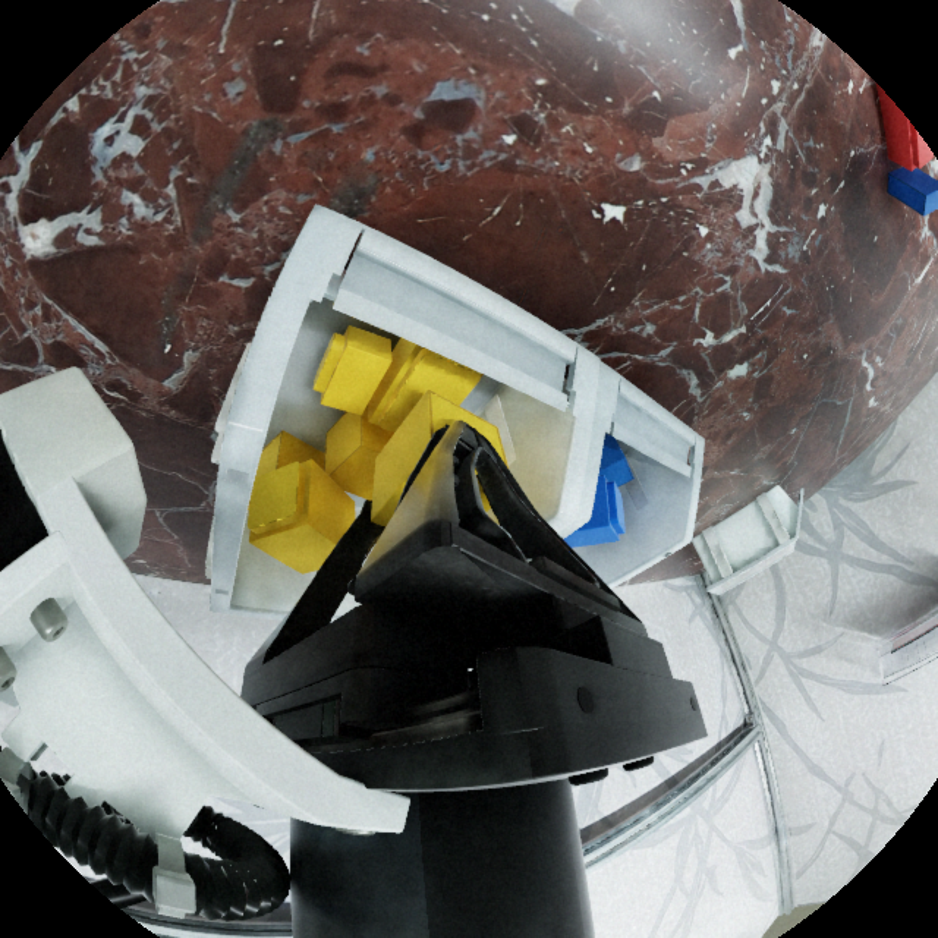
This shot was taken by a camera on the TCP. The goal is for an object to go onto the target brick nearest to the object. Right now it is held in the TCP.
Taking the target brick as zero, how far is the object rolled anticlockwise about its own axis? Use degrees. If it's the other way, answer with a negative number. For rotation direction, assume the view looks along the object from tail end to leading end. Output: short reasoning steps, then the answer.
Across its leading end, its midline runs from (399, 425) to (468, 458)
Matched to the target brick, that would run from (397, 428) to (469, 456)
So it's rolled about 4° clockwise
Answer: -4
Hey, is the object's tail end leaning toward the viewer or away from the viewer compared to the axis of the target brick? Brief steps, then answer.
If it were straight, the object would be seen about 49° from end-on
It's seen about 40° from end-on
Its tail end leans 49 - 40 = 9° toward the viewer, so its leading end points away from the viewer
Answer: toward
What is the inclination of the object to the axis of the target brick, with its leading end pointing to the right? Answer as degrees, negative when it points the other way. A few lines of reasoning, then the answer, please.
Leading end at (435, 442)
10 mm back along its center line: (436, 460)
If it were straight, that would be at (438, 463)
The difference has a component of 1.9 px to the left
At about 2.72 px/mm, that's 1.9 / 2.72 = 0.7 mm
Its tail end leans asin(0.7 / 10) = 4° that way, so its leading end points to the right
Answer: 4
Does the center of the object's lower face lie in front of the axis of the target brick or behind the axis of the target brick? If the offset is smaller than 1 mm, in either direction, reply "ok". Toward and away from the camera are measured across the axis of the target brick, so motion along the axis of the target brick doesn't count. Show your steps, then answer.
Leading end at (435, 442), target brick at (428, 402)
Gap along the axis ≈ 17.1 mm
Pushed straight on, it lands at (429, 412)
Its miss has a component of 10.0 px away from the viewer
Scale that way ≈ 1.75 px/mm
Offset = 10.0 / 1.75 = 5.7 mm
Answer: behind
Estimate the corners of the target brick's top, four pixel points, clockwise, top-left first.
(425, 351), (484, 375), (430, 443), (376, 428)
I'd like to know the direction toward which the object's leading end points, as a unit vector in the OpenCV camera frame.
[-0.11, -0.70, 0.71]
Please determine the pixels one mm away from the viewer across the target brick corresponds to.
1.8
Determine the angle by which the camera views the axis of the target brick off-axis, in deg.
43°
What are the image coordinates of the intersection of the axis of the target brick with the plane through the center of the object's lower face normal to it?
(433, 433)
